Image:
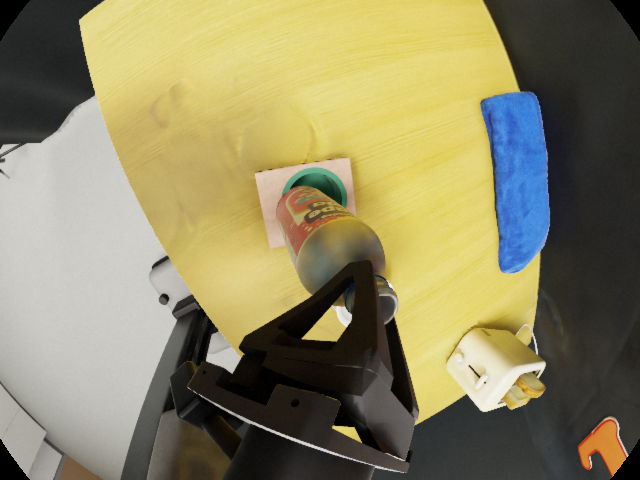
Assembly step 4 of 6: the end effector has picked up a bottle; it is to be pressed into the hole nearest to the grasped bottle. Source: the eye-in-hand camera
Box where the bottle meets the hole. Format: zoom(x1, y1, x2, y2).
zoom(220, 140, 370, 290)
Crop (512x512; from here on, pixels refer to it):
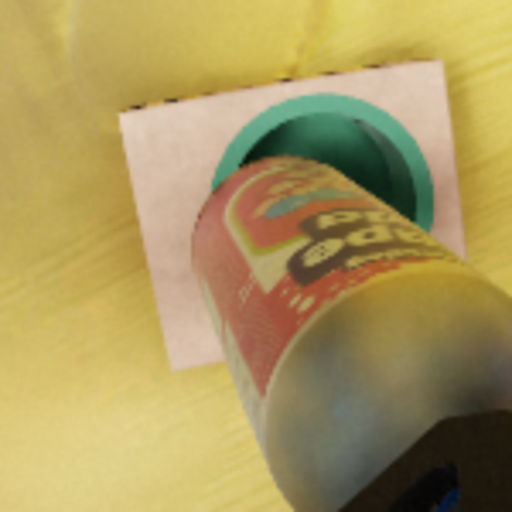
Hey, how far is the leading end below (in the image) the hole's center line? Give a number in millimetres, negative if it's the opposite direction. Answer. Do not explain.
+12
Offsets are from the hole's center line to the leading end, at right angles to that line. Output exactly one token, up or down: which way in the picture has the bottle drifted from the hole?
down
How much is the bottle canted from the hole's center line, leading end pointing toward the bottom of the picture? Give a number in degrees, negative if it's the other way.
-5
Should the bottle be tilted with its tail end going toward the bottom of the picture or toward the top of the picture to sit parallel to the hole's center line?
Up
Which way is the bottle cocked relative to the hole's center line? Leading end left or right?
Left
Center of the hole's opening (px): (324, 208)
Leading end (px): (283, 247)
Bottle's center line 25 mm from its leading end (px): (299, 267)
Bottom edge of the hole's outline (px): (324, 300)
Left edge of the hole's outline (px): (228, 212)
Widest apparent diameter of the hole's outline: 191 px
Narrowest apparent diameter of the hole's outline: 184 px
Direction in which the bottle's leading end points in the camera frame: [-0.27, -0.37, 0.89]
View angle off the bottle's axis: 20°
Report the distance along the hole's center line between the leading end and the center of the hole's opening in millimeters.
Can't tell exactly when looking along the axis: about 0 to 22 mm. A side view would settle it.
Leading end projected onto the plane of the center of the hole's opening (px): (281, 243)
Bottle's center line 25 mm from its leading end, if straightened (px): (294, 262)
